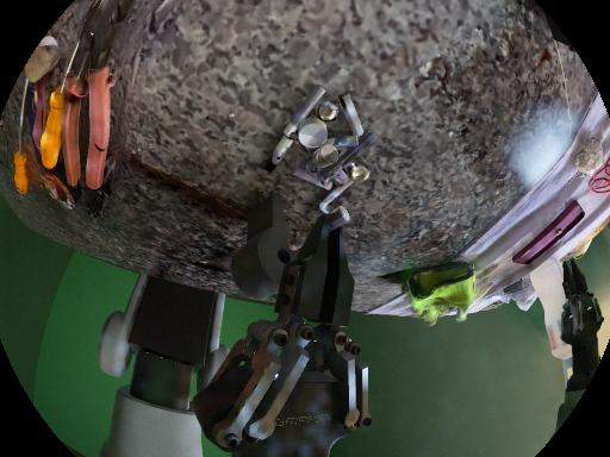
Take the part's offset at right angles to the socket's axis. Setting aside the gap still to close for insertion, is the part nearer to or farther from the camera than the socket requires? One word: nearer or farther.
nearer
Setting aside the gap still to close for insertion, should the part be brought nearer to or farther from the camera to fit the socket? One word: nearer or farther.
farther
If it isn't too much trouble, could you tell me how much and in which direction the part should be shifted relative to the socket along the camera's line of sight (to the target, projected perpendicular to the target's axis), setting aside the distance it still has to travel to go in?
3 mm away from the camera
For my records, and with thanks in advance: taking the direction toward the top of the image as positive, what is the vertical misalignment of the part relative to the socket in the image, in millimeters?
+5 mm
